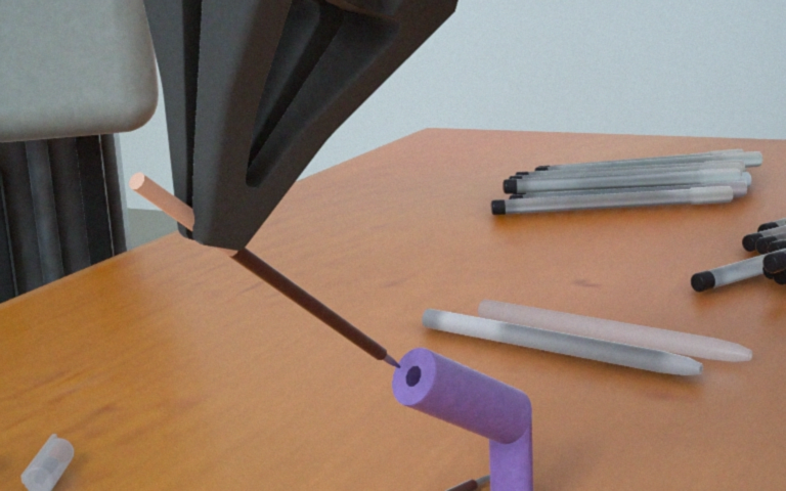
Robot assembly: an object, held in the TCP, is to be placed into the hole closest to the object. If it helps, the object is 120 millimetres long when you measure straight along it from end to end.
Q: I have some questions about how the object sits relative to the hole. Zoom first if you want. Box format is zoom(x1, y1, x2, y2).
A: zoom(310, 270, 450, 410)
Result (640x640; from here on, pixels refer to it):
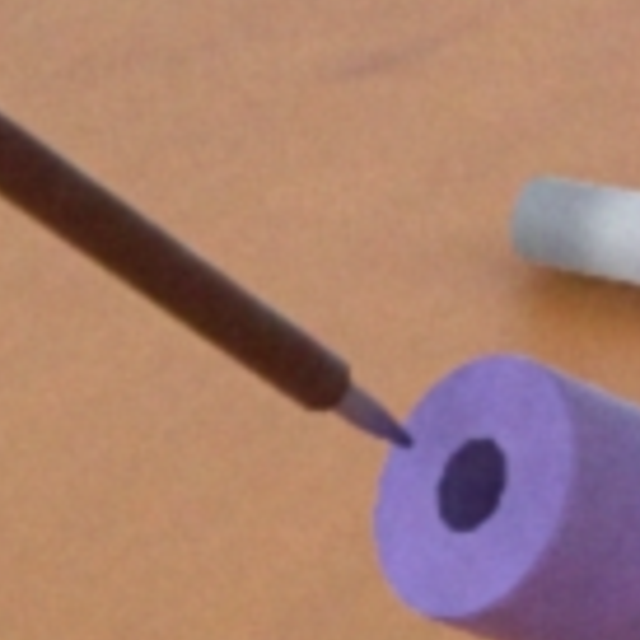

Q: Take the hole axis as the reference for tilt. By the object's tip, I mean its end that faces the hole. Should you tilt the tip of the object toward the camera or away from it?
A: toward

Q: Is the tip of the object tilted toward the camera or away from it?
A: away

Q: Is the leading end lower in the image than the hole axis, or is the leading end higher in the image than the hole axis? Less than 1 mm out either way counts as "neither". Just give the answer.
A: neither

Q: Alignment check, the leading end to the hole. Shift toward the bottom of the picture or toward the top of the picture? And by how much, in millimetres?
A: Down, 0.8 mm

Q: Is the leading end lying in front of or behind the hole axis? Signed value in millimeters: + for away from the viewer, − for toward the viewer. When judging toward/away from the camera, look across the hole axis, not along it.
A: 2.0

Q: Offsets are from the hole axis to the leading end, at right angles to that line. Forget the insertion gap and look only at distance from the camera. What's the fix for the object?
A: Move it toward the camera.

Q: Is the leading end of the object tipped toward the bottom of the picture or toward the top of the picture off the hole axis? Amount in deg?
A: Down, 7°

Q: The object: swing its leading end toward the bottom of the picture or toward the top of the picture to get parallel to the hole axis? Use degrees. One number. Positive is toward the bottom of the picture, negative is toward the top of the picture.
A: -7

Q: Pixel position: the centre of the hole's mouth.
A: (471, 484)

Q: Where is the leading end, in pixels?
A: (412, 446)

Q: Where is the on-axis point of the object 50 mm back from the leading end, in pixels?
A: (0, 154)

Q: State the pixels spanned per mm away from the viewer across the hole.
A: 10.7

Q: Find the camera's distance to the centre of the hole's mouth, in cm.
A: 35.2 cm

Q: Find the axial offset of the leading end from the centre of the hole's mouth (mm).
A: 4.0 mm

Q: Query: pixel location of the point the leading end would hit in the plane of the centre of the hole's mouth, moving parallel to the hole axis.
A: (457, 465)
